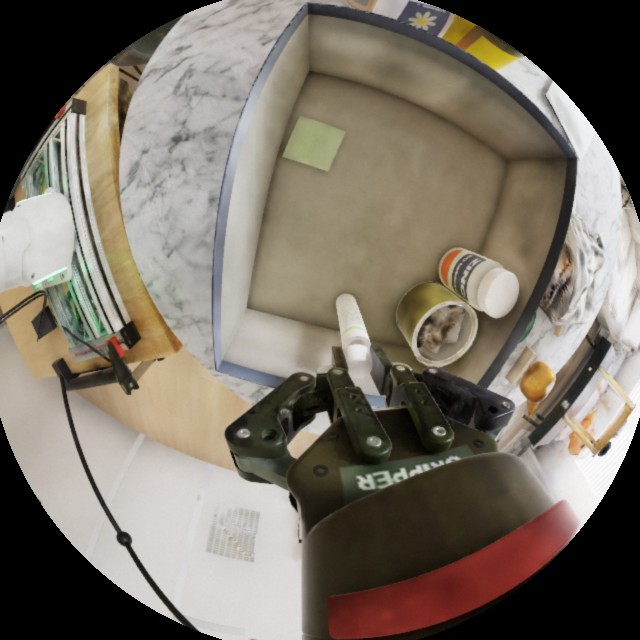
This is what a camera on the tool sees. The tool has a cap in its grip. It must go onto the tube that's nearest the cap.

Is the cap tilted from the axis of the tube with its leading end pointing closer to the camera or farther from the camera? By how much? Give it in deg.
Closer, 13°
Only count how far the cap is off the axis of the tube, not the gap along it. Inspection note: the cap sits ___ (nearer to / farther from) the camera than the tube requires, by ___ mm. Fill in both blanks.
Nearer to, 4.5 mm
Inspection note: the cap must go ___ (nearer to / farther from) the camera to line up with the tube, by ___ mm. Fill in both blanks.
Farther from, 4.5 mm
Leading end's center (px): [354, 355]
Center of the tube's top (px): [357, 347]
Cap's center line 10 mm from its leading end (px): [356, 365]
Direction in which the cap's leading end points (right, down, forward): [-0.01, -0.65, 0.76]
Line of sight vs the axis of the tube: 35°
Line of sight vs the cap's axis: 50°
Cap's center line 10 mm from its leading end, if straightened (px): [356, 363]
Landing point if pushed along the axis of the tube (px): [352, 344]
